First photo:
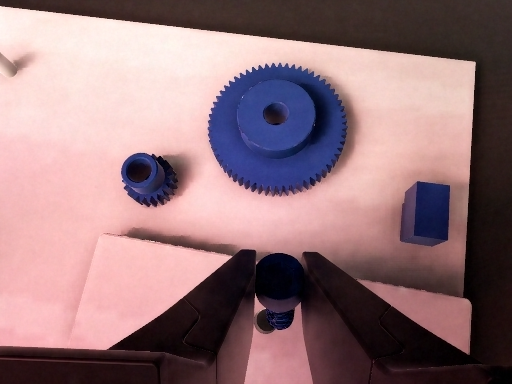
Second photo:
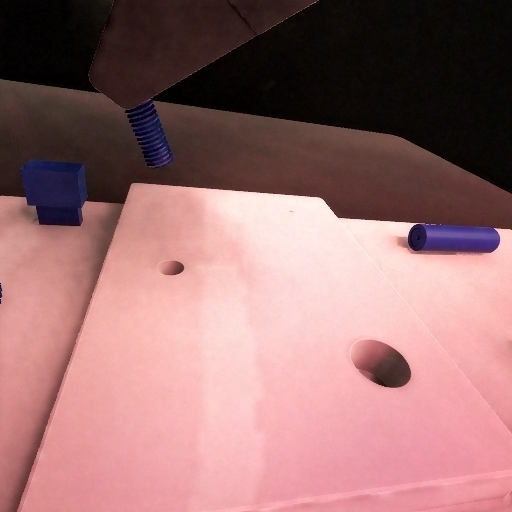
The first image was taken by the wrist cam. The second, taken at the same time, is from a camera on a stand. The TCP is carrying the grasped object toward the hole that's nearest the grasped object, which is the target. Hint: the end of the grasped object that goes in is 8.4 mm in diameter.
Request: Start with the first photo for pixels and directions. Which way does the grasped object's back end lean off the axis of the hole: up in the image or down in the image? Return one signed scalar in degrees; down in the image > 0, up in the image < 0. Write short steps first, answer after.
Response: Leading end at (280, 316)
20 mm back along its center line: (279, 288)
If it were straight, that would be at (279, 318)
The difference has a component of 30.5 px up in the image
At about 4.02 px/mm, that's 30.5 / 4.02 = 7.6 mm
Its back end leans asin(7.6 / 20) = 22° that way, so its leading end points down in the image
Final answer: -22
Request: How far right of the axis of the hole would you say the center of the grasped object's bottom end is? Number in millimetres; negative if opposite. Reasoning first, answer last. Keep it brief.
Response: Leading end at (280, 316), hole at (265, 321)
Gap along the axis ≈ 35.1 mm
Pushed straight in, it lands at (281, 313)
Its miss has a component of 15.4 px right
Scale that way ≈ 2.6 px/mm
Offset = 15.4 / 2.6 = 5.9 mm
Final answer: +5.9
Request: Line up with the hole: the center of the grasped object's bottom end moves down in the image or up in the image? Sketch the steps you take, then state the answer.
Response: Leading end at (280, 316), hole at (265, 321)
Gap along the axis ≈ 35.1 mm
Pushed straight in, it lands at (281, 313)
Its miss has a component of 7.4 px up in the image
Scale that way ≈ 2.72 px/mm
Offset = 7.4 / 2.72 = 2.7 mm
Final answer: Down
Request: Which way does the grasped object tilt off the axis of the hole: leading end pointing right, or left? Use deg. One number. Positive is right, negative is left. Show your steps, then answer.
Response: Leading end at (280, 316)
20 mm back along its center line: (279, 288)
If it were straight, that would be at (279, 318)
The difference has a component of 1.1 px right
At about 3.88 px/mm, that's 1.1 / 3.88 = 0.3 mm
Its back end leans asin(0.3 / 20) = 1° that way, so its leading end points left
Final answer: -1
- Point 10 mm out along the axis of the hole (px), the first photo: (264, 322)
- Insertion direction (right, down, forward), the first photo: [0.07, 0.27, 0.96]
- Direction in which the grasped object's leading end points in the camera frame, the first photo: [0.05, 0.61, 0.79]
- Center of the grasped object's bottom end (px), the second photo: (161, 162)
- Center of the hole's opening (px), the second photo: (170, 267)
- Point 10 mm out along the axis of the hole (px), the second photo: (171, 242)
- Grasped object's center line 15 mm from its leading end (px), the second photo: (139, 112)
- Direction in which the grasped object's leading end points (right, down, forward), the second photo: [0.21, 0.75, 0.62]
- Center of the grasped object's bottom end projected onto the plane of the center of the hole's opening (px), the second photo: (160, 258)
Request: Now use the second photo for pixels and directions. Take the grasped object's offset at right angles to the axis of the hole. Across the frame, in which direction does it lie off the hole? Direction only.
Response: left
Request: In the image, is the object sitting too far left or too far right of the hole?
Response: Left
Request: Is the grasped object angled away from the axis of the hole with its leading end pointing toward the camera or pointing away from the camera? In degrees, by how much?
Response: Away, 3 degrees
